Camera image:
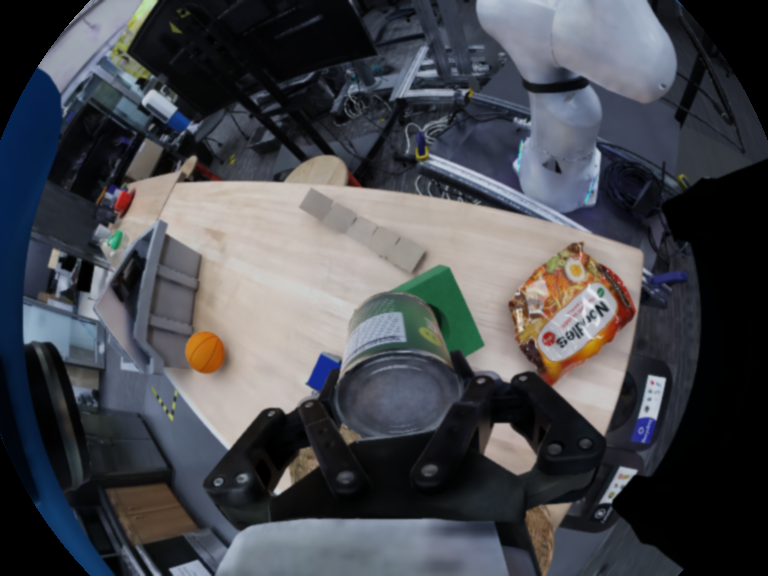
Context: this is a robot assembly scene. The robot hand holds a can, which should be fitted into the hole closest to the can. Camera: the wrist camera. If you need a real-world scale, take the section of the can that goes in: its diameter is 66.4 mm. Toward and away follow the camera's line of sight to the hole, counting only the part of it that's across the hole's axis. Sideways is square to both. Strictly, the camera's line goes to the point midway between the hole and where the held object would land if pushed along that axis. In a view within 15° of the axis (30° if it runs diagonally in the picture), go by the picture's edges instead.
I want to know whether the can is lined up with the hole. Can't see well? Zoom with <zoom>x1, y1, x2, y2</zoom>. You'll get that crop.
<zoom>240, 200, 500, 460</zoom>
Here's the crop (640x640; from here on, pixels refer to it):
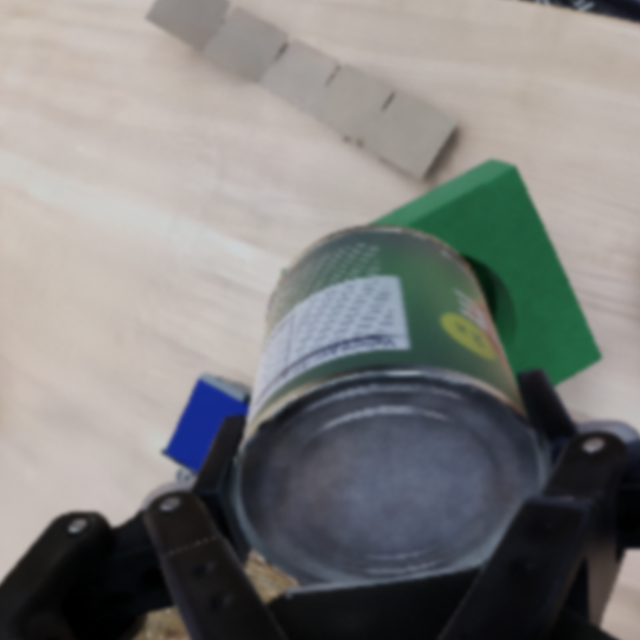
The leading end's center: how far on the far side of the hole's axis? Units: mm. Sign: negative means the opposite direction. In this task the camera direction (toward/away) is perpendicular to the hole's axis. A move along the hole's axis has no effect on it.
-41
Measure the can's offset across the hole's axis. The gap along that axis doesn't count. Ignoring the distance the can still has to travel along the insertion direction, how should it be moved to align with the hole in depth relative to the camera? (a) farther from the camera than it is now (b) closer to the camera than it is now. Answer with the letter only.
a
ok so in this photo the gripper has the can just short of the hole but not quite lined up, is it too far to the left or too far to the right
too far to the left
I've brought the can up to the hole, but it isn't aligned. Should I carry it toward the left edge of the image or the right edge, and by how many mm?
The right edge, 19 mm
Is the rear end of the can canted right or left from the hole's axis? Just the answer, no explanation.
Left
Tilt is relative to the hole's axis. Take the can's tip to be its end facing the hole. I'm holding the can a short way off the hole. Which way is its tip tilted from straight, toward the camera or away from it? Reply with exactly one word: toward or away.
toward
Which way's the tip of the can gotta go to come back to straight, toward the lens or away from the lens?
Away
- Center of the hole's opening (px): (438, 330)
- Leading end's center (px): (377, 327)
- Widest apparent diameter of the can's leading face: 220 px
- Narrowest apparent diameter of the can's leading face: 190 px
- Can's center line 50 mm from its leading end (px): (385, 430)
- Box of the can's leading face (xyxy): [267, 224, 487, 414]
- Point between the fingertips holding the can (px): (388, 416)
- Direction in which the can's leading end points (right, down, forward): [-0.01, -0.35, 0.94]
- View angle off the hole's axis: 21°
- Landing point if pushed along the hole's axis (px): (359, 265)
